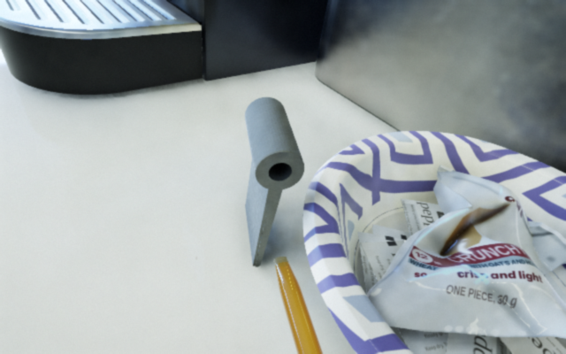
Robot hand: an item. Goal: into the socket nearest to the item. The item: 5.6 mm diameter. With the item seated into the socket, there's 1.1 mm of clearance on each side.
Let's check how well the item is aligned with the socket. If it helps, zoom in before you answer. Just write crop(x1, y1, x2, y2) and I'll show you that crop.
crop(150, 100, 380, 330)
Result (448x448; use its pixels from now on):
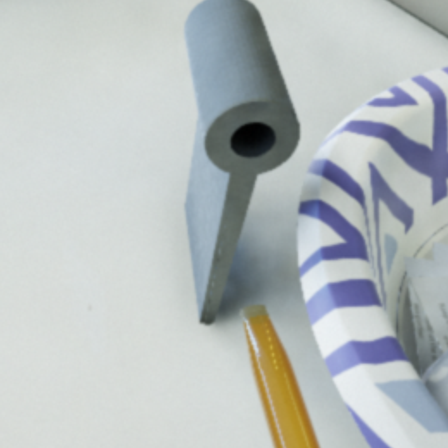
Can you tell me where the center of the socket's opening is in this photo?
[253, 140]
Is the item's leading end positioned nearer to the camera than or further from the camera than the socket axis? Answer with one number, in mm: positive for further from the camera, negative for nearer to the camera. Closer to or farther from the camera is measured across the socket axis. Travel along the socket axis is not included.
+7.8
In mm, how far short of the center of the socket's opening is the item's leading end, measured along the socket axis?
27.4 mm
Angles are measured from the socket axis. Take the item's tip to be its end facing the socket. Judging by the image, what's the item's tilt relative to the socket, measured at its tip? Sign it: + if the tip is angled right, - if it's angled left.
-5°
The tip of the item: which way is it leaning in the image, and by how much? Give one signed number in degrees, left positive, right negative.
5°
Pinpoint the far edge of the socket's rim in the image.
[256, 156]
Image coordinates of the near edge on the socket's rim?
[249, 122]
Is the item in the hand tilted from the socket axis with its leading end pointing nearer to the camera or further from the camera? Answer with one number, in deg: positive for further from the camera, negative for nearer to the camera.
-1
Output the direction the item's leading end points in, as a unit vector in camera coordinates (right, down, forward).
[-0.26, -0.65, 0.72]
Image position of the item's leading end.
[252, 308]
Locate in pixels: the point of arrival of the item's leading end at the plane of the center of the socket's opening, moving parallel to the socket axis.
[226, 180]
